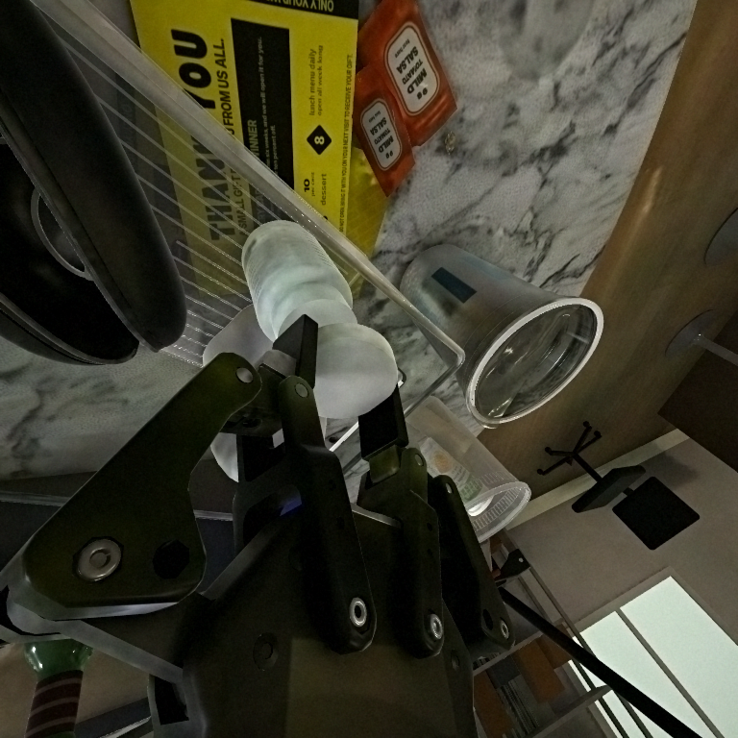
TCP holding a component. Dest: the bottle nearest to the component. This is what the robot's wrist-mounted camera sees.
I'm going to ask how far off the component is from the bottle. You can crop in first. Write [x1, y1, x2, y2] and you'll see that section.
[230, 230, 420, 420]
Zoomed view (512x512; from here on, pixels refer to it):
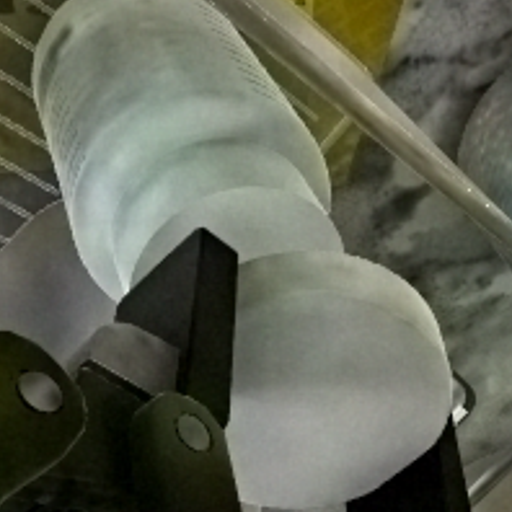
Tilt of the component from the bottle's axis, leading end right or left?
right
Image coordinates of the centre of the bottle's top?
(241, 287)
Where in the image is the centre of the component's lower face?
(302, 367)
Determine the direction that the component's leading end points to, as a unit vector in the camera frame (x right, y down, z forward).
[-0.13, -0.66, 0.74]
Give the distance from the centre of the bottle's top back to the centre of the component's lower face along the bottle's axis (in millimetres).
26
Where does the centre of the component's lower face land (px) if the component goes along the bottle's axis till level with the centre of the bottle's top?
(255, 281)
